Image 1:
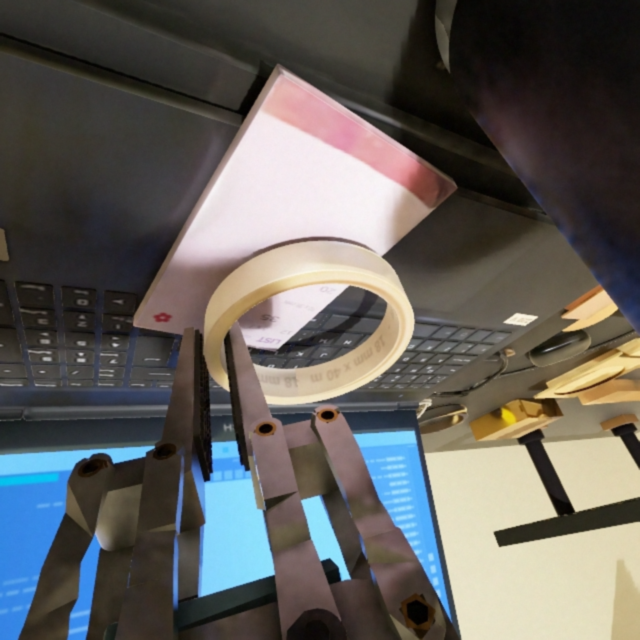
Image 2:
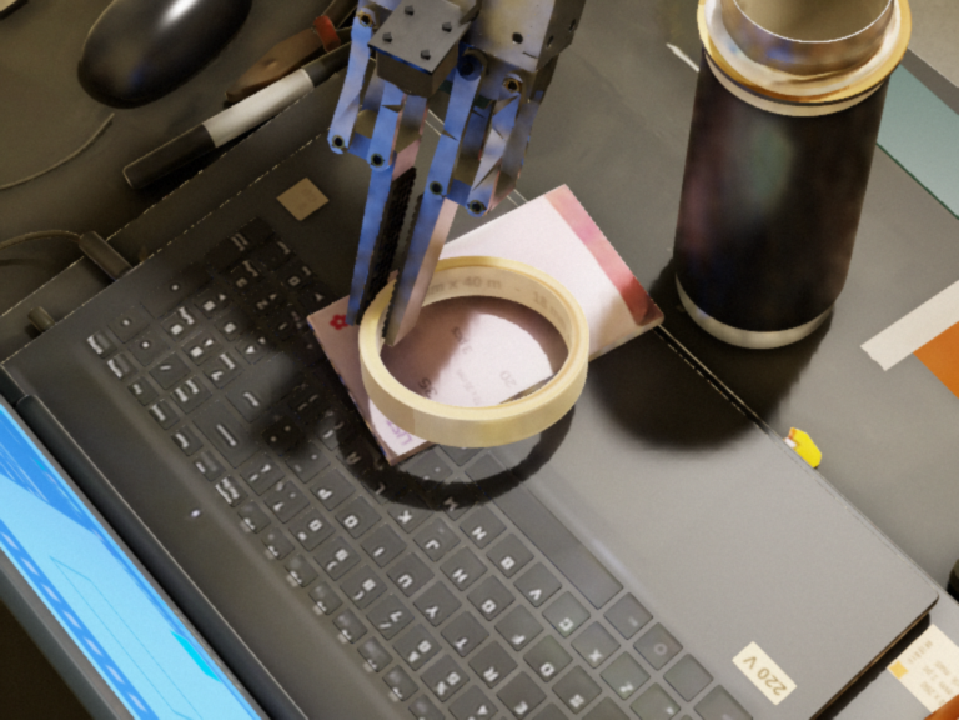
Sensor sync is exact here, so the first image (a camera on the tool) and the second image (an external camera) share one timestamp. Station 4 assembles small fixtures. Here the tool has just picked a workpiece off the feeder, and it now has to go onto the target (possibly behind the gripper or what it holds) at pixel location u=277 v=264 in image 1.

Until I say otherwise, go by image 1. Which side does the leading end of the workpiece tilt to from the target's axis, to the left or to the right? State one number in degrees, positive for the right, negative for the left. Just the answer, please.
1
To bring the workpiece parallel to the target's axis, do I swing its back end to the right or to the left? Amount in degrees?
Right, 1 deg
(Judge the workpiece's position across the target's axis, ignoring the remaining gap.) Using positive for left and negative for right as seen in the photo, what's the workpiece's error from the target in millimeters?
-7.8 mm
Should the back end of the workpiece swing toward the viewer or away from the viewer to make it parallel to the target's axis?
Away
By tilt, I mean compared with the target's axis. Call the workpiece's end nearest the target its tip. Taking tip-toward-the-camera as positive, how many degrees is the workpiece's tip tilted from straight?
-11 degrees
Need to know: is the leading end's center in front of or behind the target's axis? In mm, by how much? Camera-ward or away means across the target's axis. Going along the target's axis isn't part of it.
Behind, 29.7 mm
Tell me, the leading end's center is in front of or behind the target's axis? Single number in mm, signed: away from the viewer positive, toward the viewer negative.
29.7
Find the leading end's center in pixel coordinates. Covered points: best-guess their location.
(305,319)
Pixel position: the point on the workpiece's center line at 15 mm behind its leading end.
(309,342)
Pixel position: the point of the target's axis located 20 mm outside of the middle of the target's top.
(284,300)
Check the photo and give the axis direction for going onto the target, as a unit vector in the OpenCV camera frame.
[-0.19, -0.83, 0.52]
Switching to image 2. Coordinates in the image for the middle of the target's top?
(482,316)
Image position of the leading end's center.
(474,362)
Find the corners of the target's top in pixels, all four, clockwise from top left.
(302,316), (566,181), (665,316), (390,462)
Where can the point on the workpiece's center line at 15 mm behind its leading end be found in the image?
(474,340)
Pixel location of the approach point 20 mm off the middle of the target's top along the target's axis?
(479,293)
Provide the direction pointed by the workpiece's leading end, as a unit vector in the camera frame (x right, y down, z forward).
[0.01, 0.63, 0.78]
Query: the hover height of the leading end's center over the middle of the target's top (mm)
12.7 mm
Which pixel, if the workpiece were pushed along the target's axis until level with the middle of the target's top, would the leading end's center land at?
(476,376)
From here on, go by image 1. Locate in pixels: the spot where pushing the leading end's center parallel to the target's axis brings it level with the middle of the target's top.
(301,298)
